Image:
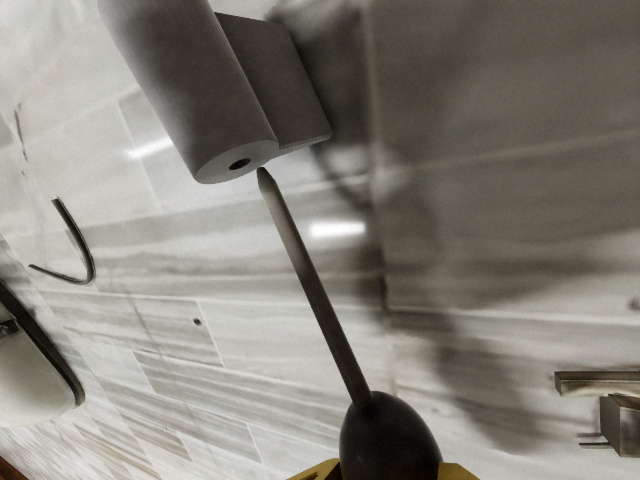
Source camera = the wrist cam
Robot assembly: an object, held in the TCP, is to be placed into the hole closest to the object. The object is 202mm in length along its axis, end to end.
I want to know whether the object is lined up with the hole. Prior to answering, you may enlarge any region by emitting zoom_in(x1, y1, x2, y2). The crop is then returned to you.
zoom_in(210, 130, 310, 230)
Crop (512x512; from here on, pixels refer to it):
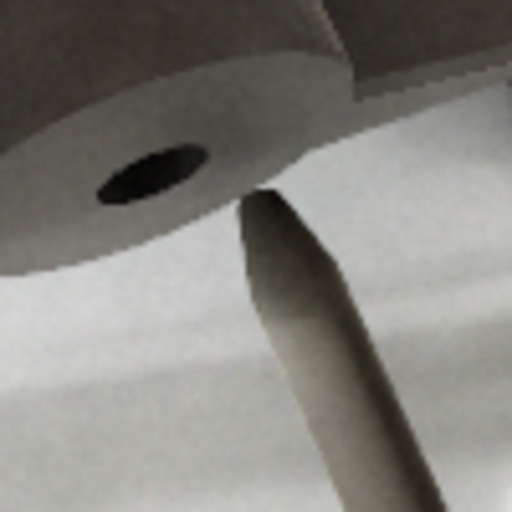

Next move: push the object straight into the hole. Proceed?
No. Tilt the object's tail end 4.2 degrees right and 15.1 degrees away from the camera, pivoting on its leading end. Shift the object 5.1 mm left and 4.5 mm toward the camera. Then slide it straight in.
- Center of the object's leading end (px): (258, 202)
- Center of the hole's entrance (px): (154, 175)
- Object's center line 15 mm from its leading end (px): (345, 400)
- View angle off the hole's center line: 73.2 degrees
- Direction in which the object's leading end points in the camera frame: [-0.41, -0.91, 0.10]
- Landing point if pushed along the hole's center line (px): (237, 162)
